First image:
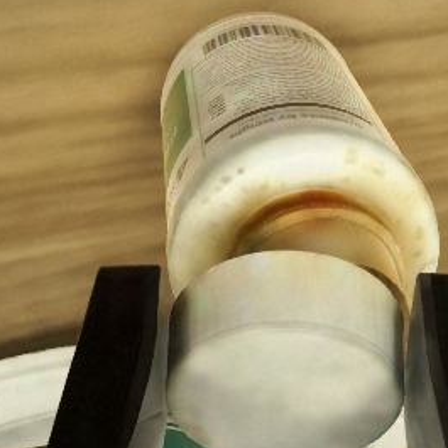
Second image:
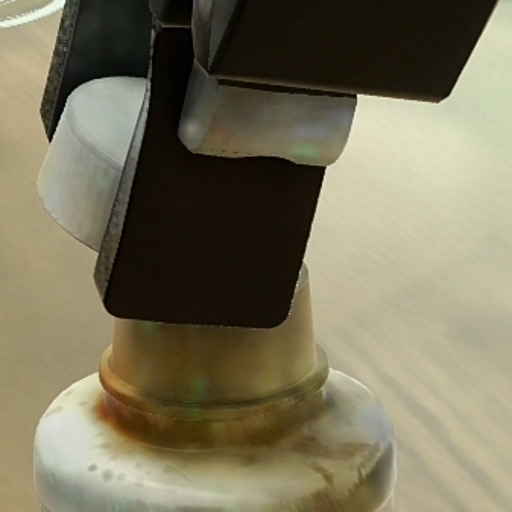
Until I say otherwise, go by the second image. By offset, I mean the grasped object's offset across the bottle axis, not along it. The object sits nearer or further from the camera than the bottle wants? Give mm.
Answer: Nearer, 8.8 mm.
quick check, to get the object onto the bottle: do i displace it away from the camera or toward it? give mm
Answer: away from the camera, 8.8 mm
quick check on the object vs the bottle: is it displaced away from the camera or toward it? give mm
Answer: toward the camera, 8.8 mm
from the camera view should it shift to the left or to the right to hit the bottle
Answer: to the right
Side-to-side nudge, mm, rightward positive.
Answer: 6.5 mm
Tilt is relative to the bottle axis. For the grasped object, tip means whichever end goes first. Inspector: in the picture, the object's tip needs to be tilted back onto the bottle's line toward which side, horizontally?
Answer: Right
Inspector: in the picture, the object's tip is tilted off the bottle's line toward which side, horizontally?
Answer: Left
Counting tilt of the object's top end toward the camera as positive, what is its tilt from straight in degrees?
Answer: 4°
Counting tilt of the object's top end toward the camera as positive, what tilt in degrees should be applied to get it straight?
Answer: -4°
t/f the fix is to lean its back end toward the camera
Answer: false
